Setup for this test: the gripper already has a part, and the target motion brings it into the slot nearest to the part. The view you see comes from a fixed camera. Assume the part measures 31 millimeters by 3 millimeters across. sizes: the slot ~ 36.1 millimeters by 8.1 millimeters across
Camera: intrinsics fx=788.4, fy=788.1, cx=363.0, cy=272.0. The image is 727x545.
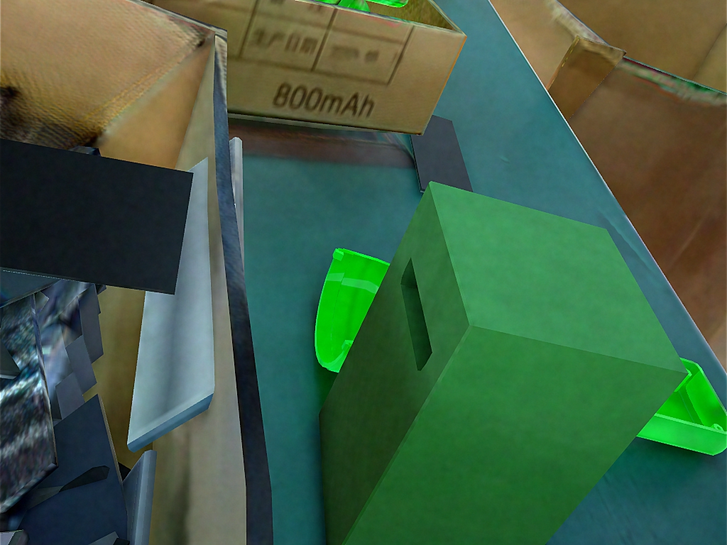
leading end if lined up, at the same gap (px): [176, 260]
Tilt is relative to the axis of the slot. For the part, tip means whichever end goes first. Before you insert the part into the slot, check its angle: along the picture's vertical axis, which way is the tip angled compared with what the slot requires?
Up
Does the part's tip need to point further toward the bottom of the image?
Yes
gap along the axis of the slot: 59.0 mm
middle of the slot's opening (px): [414, 313]
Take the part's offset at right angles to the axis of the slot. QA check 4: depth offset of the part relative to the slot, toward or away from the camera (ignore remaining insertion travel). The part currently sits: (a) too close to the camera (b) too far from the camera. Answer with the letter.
a
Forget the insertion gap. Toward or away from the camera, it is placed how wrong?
Too much toward the camera
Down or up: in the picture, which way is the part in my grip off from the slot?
up
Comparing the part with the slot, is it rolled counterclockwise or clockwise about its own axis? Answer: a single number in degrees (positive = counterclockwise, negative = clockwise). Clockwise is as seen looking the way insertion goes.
-23
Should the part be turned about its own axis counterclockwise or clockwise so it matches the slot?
counterclockwise
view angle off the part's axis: 90°
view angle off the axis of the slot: 70°
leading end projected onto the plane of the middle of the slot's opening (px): [427, 289]
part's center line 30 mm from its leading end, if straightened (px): [42, 200]
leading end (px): [184, 233]
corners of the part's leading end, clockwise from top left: [193, 172], [174, 292], [173, 298], [192, 180]
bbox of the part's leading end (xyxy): [173, 172, 193, 298]
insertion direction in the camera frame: [0.94, 0.22, 0.28]
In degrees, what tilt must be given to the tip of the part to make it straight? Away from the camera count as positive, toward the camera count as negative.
+3°
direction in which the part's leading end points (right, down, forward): [0.96, 0.15, 0.23]
